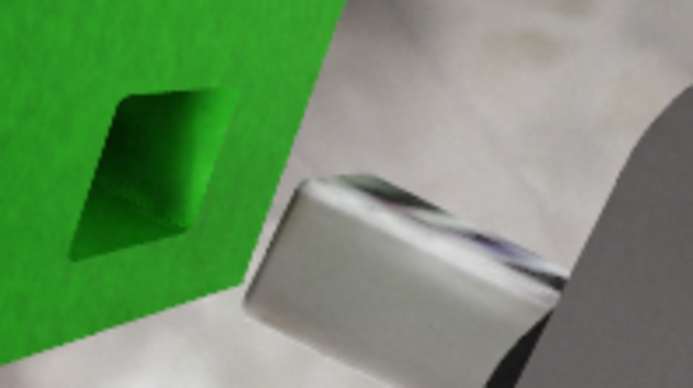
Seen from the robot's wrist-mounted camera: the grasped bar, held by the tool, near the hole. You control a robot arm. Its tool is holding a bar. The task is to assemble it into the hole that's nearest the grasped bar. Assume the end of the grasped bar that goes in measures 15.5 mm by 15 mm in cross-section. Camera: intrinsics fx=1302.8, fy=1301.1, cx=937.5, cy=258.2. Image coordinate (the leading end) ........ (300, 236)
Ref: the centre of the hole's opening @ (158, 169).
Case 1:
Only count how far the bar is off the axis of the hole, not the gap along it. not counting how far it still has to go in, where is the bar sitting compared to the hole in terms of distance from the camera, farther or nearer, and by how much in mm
farther, 2.8 mm
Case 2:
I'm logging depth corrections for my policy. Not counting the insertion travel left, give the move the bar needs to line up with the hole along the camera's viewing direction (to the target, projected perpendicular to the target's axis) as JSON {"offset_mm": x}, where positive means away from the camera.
{"offset_mm": -2.8}
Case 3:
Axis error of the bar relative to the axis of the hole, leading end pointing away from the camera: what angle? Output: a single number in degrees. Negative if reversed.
-7
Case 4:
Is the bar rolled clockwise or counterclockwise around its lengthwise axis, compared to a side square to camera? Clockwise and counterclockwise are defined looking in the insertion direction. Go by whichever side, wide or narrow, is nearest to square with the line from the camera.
counterclockwise
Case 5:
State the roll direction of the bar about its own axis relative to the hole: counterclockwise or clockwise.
clockwise
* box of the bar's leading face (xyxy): [231, 165, 362, 317]
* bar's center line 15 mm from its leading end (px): (443, 305)
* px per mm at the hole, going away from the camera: 5.9
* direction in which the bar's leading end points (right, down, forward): [-0.89, -0.45, -0.11]
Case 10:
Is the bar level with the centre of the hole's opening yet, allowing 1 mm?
no
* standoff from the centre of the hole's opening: 13.7 mm
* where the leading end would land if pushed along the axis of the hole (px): (173, 174)
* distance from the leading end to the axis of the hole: 2.8 mm
